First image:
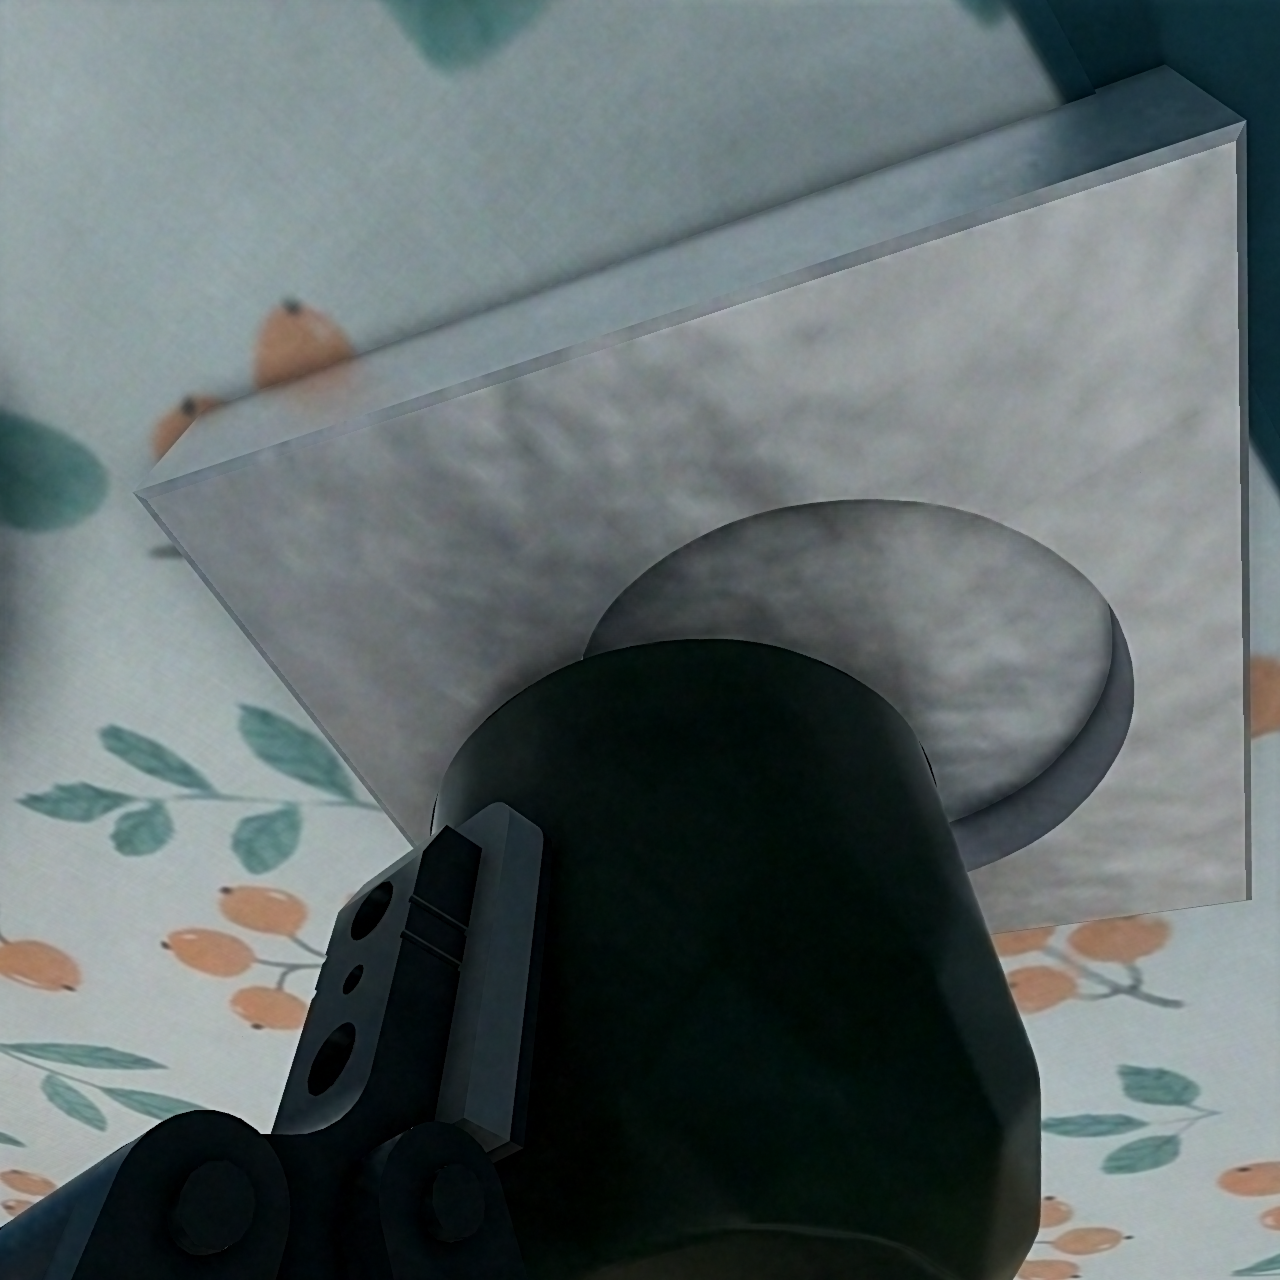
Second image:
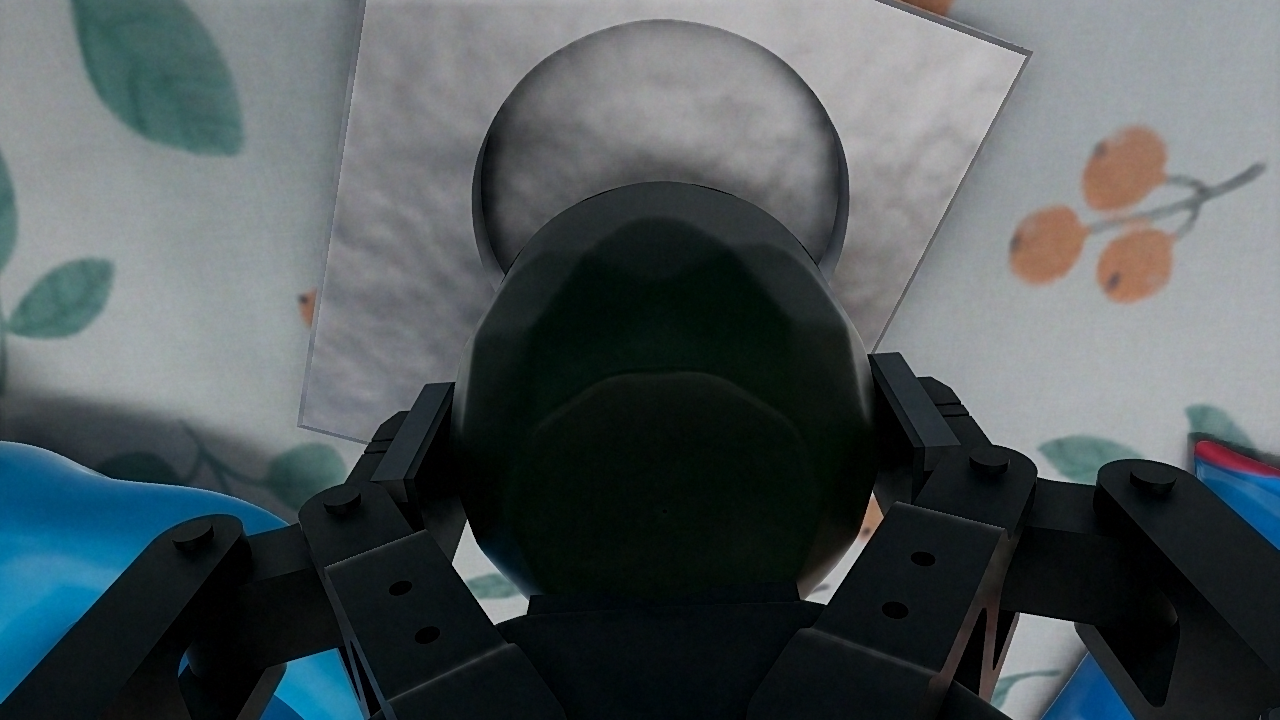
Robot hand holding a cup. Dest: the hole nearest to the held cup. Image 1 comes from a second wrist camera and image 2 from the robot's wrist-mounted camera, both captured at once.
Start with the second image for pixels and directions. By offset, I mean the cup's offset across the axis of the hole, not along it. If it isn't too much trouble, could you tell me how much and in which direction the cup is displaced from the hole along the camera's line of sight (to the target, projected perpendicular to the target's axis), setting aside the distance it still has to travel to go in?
29.0 mm away from the camera
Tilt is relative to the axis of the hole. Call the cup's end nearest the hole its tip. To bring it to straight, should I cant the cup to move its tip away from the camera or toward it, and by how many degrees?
Tip toward the camera, 11°
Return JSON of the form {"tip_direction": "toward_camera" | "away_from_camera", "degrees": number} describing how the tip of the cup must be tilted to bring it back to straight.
{"tip_direction": "toward_camera", "degrees": 11}
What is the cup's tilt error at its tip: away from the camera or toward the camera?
The tip is off by 11° away from the camera.
